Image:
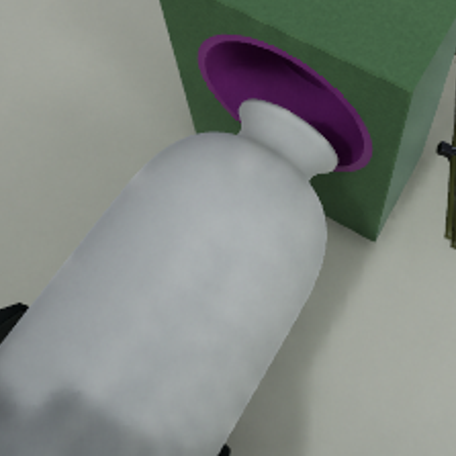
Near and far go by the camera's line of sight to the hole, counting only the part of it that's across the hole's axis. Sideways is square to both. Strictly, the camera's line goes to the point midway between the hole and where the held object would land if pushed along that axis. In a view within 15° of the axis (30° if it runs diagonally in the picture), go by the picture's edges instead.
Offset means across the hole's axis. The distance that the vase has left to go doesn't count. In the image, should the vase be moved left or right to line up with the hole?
Left
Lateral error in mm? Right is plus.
8.7 mm
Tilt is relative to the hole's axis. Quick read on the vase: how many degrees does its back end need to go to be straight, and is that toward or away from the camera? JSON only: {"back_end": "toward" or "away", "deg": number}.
{"back_end": "toward", "deg": 4.5}
